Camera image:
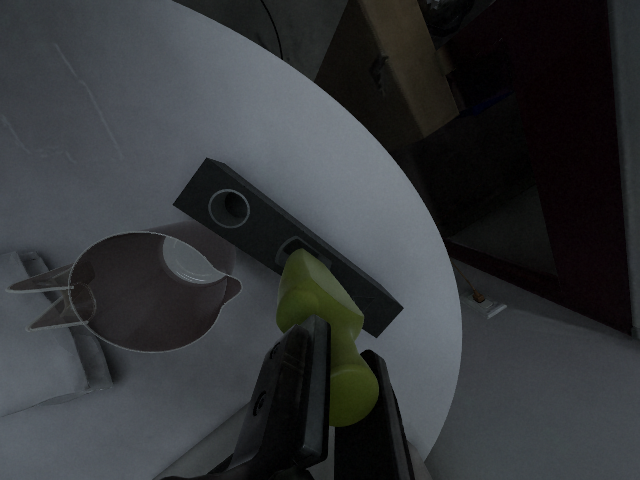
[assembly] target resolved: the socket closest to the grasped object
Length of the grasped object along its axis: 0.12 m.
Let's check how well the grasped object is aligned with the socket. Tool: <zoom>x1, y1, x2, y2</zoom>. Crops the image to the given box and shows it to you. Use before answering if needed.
<zoom>240, 190, 530, 480</zoom>
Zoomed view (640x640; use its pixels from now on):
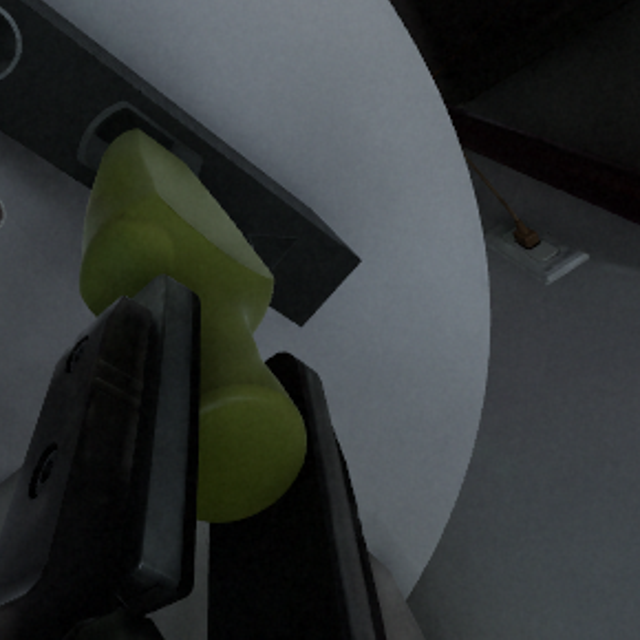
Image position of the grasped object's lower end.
[144, 168]
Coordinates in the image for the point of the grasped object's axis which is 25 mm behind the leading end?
[152, 193]
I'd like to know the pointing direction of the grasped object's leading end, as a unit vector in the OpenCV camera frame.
[-0.17, -0.20, 0.96]
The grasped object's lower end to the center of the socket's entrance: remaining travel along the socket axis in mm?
1 mm
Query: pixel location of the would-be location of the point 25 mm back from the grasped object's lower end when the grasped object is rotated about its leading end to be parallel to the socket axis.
[152, 197]
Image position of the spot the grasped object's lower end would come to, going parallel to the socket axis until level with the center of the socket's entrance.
[144, 167]
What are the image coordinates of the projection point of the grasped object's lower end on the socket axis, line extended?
[141, 160]
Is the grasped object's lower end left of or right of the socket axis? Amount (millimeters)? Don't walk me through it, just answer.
0 mm
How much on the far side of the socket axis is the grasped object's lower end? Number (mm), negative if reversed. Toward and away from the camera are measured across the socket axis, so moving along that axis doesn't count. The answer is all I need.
4
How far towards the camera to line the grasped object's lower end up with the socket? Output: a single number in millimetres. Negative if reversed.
4
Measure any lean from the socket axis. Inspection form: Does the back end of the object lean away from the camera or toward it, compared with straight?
The back end leans 3.5° toward the camera.
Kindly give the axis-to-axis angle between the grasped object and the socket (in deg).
3.5
